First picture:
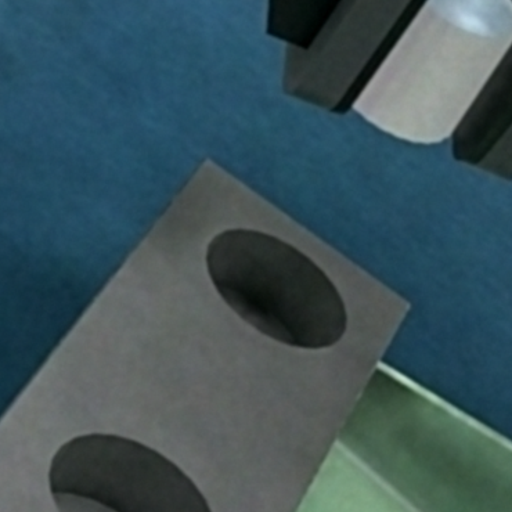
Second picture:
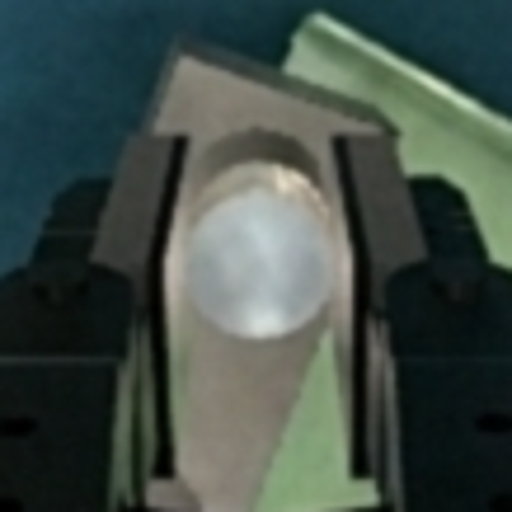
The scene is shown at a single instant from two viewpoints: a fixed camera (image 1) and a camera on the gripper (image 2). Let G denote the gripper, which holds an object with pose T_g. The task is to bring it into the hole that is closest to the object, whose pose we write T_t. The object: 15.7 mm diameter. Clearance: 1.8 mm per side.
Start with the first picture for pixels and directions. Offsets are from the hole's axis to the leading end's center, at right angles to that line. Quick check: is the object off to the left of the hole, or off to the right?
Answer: It's off to the left.

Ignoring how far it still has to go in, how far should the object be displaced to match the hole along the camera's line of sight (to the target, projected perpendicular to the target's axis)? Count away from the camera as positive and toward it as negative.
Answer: -2.0 mm

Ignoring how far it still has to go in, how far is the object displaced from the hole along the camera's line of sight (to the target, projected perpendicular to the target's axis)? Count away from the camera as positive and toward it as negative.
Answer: +2.0 mm

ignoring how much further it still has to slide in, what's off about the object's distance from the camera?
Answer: it's too far

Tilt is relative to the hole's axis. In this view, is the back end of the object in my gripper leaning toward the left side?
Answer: Yes

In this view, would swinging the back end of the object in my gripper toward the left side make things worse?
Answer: Yes
